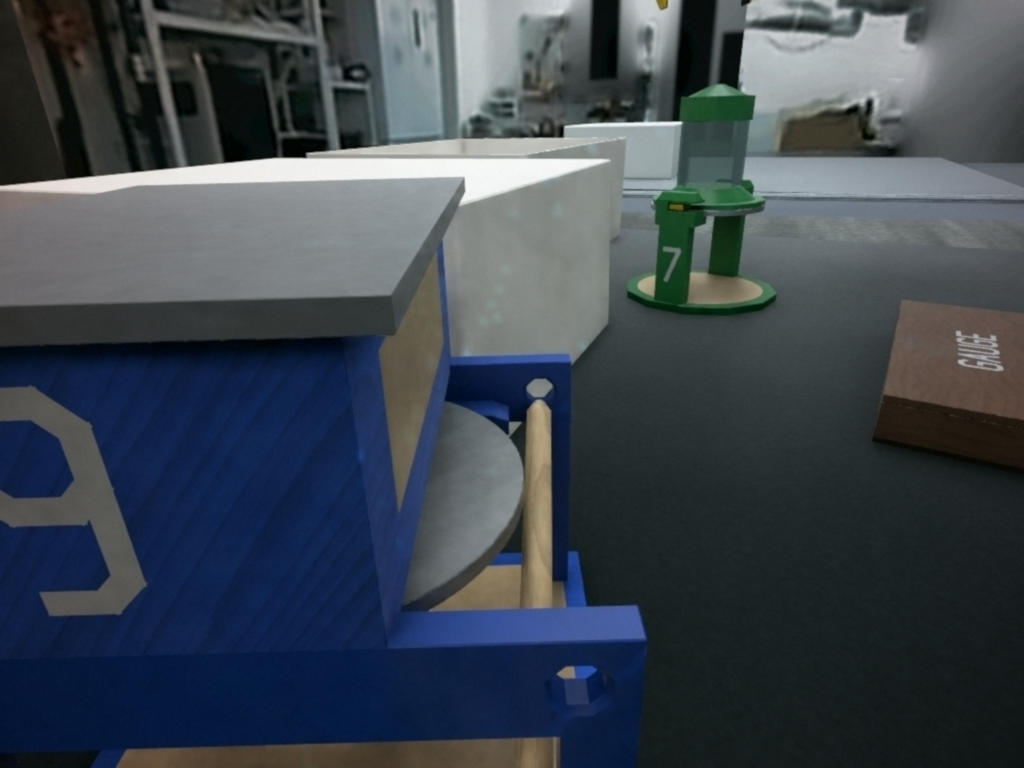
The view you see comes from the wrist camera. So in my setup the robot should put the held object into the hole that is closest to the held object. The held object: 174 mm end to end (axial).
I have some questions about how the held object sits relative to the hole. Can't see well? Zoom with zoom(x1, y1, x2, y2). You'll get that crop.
zoom(490, 350, 590, 450)
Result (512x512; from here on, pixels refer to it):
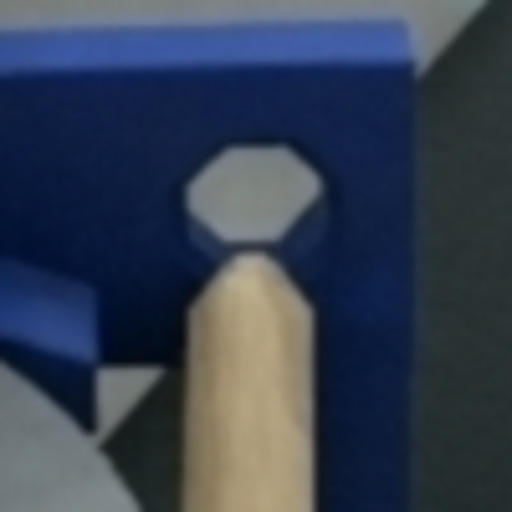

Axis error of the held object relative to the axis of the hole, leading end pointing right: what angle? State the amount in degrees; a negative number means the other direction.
5

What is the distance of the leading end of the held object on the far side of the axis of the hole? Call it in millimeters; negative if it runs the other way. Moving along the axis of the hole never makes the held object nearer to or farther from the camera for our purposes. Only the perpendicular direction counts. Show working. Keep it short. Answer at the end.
Leading end at (251, 270), hole at (258, 217)
Gap along the axis ≈ 2.6 mm
Pushed straight in, it lands at (249, 253)
Its miss has a component of 35.0 px away from the camera
Scale that way ≈ 13.08 px/mm
Offset = 35.0 / 13.08 = 2.7 mm
So: 2.7

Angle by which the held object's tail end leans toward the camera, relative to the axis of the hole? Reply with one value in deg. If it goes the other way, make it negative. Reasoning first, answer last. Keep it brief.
Leading end at (251, 270)
20 mm back along its center line: (248, 477)
If it were straight, that would be at (268, 413)
The difference has a component of 66.4 px away from the camera
At about 13.89 px/mm, that's 66.4 / 13.89 = 4.8 mm
Its tail end leans asin(4.8 / 20) = 14° that way, so its leading end points toward the camera
So: -14

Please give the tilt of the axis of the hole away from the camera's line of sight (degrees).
26 deg

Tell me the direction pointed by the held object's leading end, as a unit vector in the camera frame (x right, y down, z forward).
[0.04, -0.63, 0.78]

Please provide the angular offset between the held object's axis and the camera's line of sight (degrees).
41 deg

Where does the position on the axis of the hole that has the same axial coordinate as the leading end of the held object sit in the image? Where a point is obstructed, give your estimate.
(260, 234)

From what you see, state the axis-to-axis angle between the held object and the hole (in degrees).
15 deg
